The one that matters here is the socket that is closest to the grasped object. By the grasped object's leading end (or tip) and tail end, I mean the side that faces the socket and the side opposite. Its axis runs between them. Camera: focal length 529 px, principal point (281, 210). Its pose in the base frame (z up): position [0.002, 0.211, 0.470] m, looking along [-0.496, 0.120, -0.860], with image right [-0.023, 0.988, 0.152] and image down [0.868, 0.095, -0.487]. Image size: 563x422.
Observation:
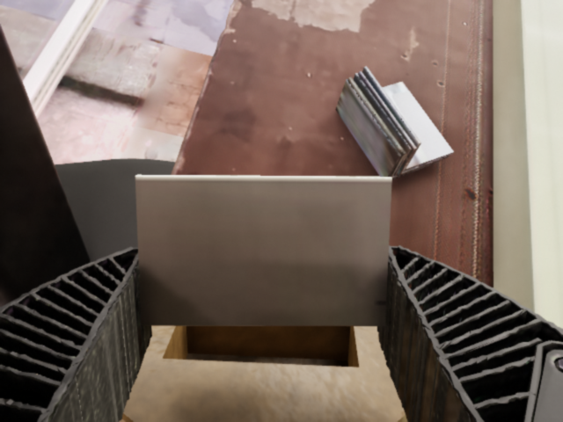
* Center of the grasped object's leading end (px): (264, 304)
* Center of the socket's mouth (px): (264, 332)
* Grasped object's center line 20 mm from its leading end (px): (264, 230)
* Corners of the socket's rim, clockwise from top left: (184, 304), (351, 311), (359, 367), (162, 358)
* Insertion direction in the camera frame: [-0.02, 0.93, 0.37]
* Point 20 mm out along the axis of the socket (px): (264, 279)
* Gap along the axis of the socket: 27.9 mm
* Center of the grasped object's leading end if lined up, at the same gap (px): (264, 257)
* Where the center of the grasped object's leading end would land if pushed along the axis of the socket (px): (264, 390)
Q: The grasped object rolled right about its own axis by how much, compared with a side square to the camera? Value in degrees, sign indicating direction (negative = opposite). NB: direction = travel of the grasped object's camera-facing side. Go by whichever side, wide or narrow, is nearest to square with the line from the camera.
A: -0.8
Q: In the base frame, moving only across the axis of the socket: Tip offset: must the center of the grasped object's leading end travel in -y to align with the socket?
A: No
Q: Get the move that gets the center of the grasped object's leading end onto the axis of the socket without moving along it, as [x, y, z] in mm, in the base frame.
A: [-21.7, 1.3, -17.5]
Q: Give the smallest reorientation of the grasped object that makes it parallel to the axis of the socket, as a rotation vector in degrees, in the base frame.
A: [0, 11, 1]
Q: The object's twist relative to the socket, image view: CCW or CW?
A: CCW
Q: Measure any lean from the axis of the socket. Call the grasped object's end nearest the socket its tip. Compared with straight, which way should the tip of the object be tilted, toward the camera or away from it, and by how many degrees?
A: Away from the camera, 11.1°
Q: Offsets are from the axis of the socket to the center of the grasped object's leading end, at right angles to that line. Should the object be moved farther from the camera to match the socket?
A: Yes
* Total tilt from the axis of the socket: 11.1 degrees
